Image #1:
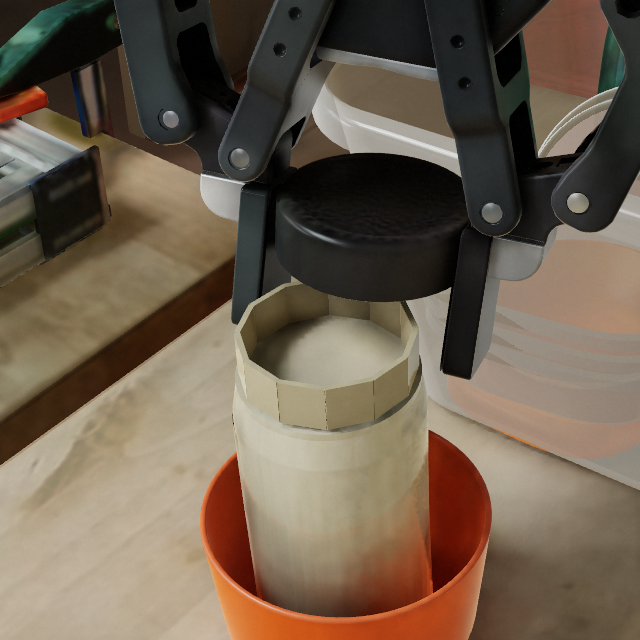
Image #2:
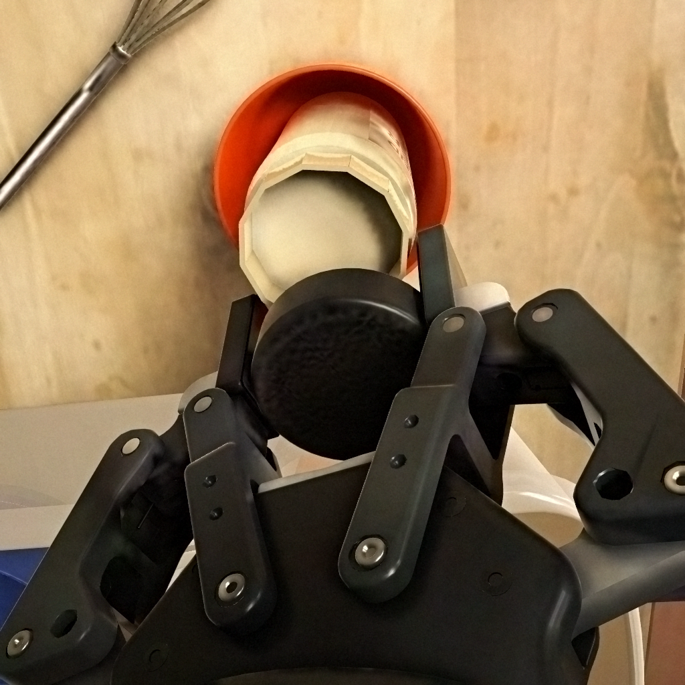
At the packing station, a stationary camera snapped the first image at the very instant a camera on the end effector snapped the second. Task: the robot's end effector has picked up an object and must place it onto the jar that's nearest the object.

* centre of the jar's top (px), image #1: (326, 329)
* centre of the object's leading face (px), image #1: (374, 251)
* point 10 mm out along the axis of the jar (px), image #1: (324, 295)
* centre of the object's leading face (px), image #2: (353, 351)
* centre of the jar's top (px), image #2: (323, 249)
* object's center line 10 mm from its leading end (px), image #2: (351, 374)
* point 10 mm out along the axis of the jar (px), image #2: (319, 263)
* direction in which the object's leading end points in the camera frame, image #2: [0.06, -0.56, 0.83]
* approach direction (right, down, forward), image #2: [0.06, -0.45, 0.89]
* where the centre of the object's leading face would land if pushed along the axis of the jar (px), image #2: (354, 342)
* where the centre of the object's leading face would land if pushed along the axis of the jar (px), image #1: (375, 268)
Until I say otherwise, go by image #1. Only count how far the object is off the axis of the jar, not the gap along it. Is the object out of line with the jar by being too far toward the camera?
No
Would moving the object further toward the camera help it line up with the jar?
Yes
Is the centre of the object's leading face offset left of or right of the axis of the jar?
right
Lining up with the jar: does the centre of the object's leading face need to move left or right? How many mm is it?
12.3 mm left
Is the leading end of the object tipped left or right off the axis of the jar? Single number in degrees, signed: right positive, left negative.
-5.2
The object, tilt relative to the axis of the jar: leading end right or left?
left
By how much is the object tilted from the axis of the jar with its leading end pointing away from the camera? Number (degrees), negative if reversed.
-5.4
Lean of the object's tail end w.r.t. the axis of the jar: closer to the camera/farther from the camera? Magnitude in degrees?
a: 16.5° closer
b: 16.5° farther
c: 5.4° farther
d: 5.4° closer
c
